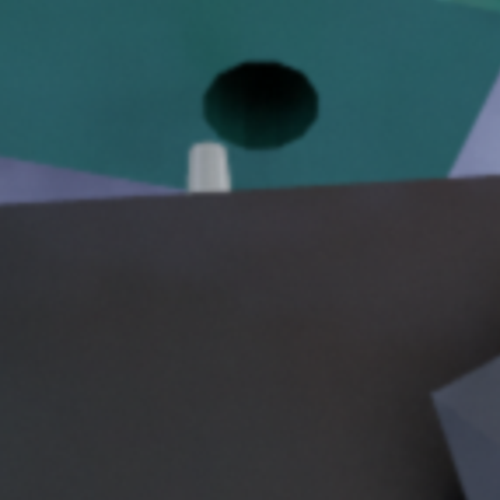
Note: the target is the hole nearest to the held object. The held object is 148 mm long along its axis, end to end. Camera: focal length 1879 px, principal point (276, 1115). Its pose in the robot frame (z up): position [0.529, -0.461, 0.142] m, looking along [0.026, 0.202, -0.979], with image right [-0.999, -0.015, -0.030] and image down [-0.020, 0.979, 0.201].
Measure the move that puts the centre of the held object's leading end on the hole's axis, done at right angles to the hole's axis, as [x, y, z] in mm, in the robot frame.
[-3.0, -0.1, -0.1]

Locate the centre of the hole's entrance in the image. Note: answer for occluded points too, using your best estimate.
(260, 106)

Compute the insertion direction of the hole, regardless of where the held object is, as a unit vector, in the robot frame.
[0.04, -0.90, -0.44]

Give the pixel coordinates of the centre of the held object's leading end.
(207, 151)

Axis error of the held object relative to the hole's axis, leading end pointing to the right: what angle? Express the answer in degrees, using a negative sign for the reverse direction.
-2

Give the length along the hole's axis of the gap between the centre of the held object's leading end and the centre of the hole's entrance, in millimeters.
3.0 mm

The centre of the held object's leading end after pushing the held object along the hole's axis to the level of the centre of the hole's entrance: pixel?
(207, 106)

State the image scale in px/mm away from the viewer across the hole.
13.8

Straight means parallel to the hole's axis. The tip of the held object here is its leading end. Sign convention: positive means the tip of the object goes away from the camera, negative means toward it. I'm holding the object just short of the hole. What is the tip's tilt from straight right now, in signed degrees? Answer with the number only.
-13

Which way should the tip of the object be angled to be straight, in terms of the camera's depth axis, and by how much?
Away from the camera, 13°

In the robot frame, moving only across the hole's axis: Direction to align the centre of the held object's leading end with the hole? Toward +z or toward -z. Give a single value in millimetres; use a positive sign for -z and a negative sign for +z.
0.1

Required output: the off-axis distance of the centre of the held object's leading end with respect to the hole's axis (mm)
3.0 mm
